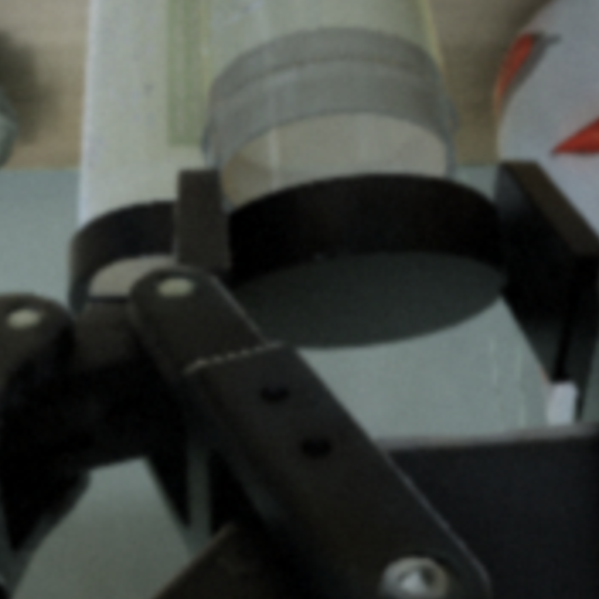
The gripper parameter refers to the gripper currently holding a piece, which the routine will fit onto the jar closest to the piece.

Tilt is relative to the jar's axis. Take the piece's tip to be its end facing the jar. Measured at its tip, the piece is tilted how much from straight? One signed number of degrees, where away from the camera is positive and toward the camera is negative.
-5.1°
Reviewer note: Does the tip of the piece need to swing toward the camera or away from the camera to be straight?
The tip needs to swing 5.1° away from the camera.
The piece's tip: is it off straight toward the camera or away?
Toward, by 5.1°.
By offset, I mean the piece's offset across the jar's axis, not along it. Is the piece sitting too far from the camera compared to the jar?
No
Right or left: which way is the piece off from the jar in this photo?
It's off to the right.
